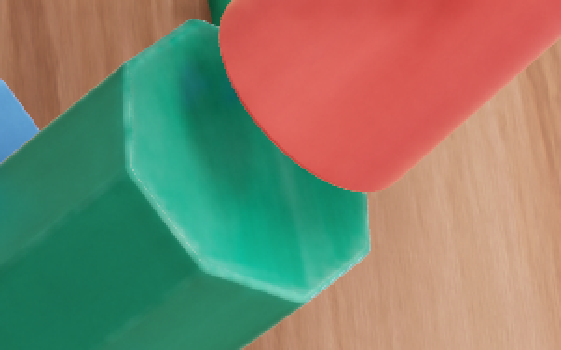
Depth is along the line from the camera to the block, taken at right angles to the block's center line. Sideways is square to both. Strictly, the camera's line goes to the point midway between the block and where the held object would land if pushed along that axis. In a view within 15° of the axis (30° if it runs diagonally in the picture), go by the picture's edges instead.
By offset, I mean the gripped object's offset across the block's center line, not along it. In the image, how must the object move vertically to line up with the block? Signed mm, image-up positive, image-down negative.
-1.5 mm
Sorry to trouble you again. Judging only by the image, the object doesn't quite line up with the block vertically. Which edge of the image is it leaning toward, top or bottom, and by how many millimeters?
Top, 1.5 mm
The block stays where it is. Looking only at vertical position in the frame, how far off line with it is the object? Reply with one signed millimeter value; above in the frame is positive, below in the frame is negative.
+1.5 mm
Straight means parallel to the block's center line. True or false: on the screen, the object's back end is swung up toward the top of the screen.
True
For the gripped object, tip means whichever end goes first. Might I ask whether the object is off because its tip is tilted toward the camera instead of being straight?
Yes
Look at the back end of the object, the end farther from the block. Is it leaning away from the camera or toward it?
Away
